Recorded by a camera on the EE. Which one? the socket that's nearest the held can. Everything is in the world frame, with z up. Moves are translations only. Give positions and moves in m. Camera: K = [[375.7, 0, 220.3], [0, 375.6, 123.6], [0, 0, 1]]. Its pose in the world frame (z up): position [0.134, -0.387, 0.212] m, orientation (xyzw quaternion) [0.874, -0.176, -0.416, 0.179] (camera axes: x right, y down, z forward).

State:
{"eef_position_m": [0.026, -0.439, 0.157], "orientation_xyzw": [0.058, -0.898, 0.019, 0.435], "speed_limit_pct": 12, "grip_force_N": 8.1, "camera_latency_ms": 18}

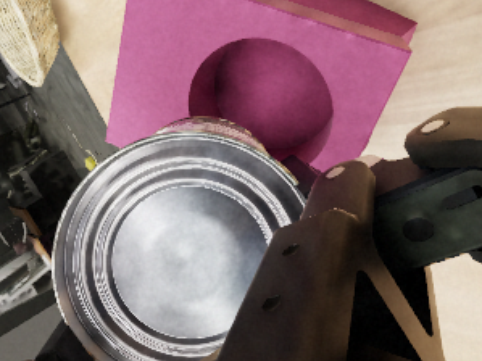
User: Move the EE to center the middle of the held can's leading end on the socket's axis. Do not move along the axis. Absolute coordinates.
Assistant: [0.051, -0.422, 0.144]
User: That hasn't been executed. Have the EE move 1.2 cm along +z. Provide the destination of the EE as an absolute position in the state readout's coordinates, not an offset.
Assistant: [0.026, -0.439, 0.169]
